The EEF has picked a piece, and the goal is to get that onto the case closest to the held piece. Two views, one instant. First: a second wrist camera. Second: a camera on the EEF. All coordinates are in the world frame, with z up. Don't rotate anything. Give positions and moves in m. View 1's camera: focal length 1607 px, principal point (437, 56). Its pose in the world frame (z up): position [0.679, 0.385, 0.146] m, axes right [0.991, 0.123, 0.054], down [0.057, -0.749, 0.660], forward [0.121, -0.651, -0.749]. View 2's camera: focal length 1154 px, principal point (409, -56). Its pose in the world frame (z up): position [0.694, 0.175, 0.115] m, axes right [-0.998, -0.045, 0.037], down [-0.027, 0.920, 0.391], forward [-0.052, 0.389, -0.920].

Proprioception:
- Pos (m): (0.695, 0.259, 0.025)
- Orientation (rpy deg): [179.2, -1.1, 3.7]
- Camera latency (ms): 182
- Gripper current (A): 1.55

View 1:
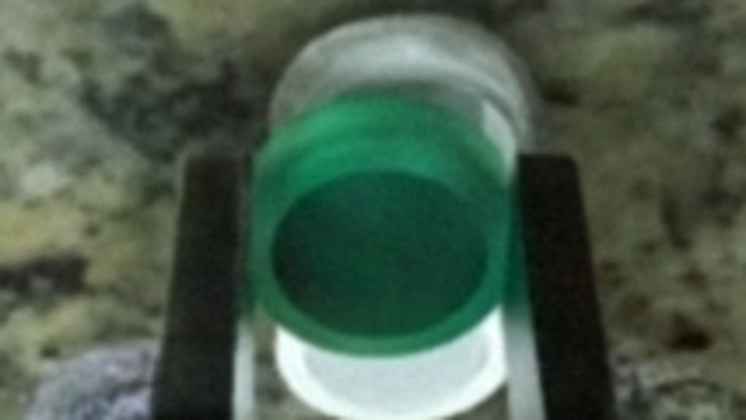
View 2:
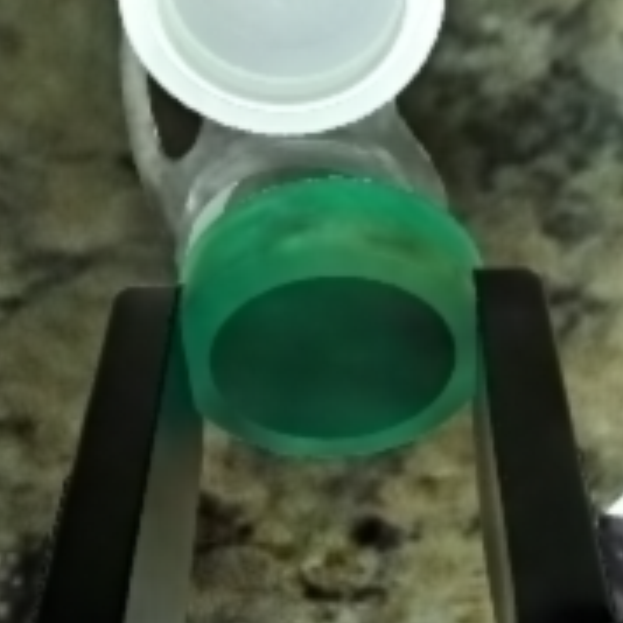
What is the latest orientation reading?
[179.2, -1.1, 3.7]
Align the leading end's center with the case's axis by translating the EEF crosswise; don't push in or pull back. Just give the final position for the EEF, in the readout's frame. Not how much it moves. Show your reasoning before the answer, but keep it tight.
Now at (0.695, 0.259, 0.025)
Move by (0.003, 0.002, 0.000)
x: 0.695 + 0.003 = 0.698
y: 0.259 + 0.002 = 0.261
z: 0.025 + 0.000 = 0.025
Final answer: (0.698, 0.261, 0.025)
